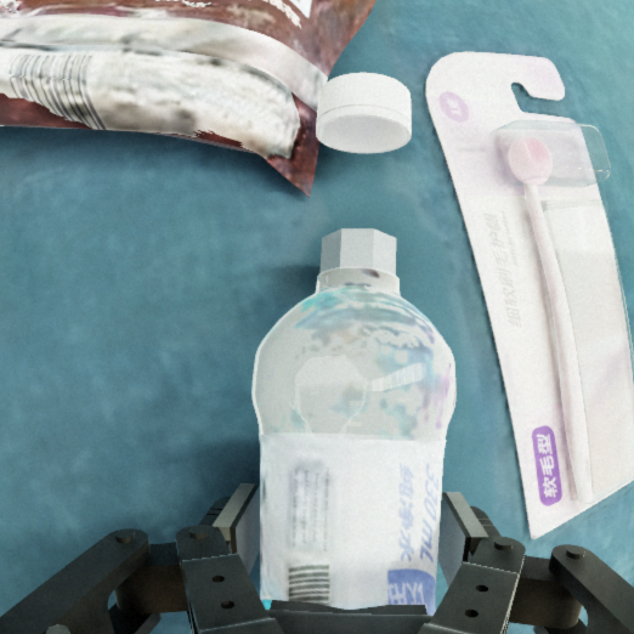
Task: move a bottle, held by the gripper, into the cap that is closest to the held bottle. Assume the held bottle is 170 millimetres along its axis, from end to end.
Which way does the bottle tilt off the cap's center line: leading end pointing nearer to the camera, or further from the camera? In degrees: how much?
Further, 10.0°
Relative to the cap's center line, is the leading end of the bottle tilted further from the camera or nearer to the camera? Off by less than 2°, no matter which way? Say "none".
Further
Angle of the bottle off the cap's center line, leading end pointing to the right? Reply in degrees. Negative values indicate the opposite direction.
0.5
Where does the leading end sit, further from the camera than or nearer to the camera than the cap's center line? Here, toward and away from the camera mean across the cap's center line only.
Further
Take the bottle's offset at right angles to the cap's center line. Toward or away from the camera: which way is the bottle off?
Away from the camera
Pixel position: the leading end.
(359,243)
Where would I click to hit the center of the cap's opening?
(363,135)
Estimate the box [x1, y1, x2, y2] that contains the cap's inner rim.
[320, 116, 406, 152]
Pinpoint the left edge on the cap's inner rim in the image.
(319,135)
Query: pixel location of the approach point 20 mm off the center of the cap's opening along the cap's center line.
(361,191)
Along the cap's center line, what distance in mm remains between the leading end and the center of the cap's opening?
36 mm
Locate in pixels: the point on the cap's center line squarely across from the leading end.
(359,238)
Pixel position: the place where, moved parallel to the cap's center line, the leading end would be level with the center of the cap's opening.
(363,144)
